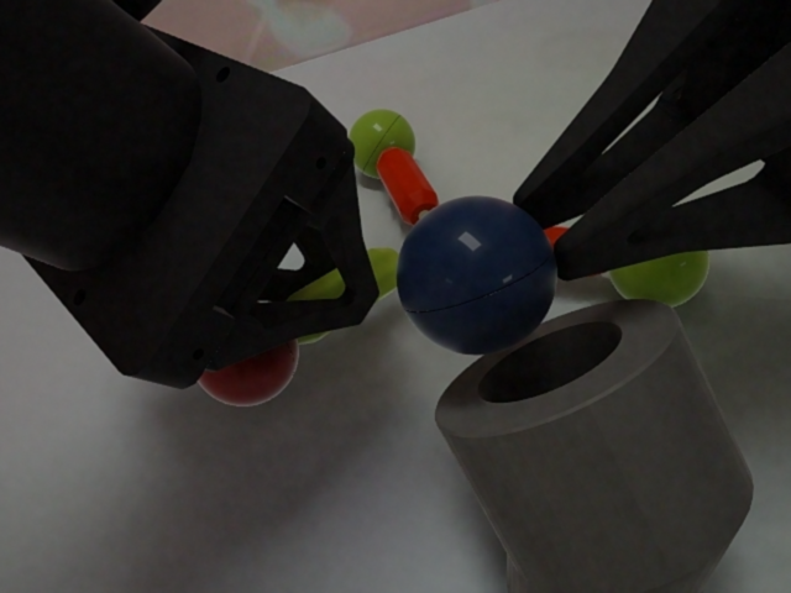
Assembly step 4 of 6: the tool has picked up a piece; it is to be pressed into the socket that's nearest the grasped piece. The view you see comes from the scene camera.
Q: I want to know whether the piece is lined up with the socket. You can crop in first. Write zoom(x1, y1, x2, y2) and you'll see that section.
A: zoom(360, 163, 790, 593)
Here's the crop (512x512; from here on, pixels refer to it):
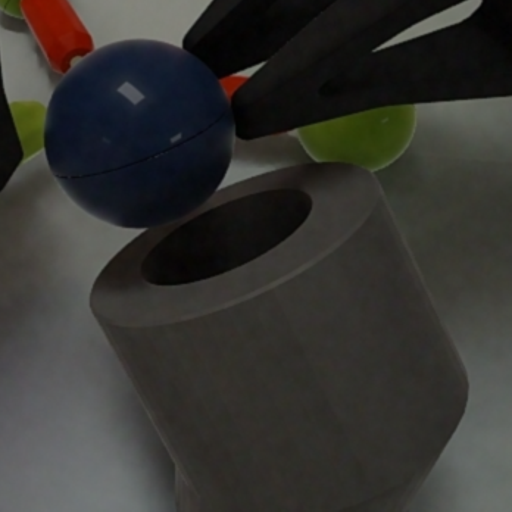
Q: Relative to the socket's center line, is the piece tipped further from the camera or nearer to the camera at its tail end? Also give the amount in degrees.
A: Nearer, 4 degrees
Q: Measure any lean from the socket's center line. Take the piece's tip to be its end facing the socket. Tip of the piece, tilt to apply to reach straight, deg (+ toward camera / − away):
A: 4°
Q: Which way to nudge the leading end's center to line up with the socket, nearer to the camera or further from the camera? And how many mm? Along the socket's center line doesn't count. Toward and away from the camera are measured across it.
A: Further, 2.9 mm
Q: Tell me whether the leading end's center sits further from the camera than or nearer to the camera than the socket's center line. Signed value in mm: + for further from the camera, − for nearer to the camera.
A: -2.9
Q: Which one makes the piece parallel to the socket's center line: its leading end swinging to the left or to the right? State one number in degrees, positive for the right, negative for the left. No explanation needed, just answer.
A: 5
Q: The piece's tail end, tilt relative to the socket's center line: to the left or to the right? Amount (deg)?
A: Right, 5 degrees
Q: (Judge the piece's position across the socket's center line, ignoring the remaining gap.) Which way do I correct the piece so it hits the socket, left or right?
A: right
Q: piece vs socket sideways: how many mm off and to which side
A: 7.3 mm, left
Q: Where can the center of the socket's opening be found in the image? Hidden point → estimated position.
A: (222, 234)
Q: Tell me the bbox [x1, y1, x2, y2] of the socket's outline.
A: [141, 188, 312, 285]
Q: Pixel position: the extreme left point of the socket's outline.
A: (140, 273)
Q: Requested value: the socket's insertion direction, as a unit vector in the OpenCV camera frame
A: [0.47, 0.87, 0.14]
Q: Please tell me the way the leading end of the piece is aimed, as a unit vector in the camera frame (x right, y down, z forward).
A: [0.39, 0.89, 0.23]
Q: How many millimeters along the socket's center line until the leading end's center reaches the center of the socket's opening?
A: 8.7 mm
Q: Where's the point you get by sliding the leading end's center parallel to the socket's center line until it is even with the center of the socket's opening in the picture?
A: (190, 255)
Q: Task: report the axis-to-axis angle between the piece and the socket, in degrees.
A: 7 degrees
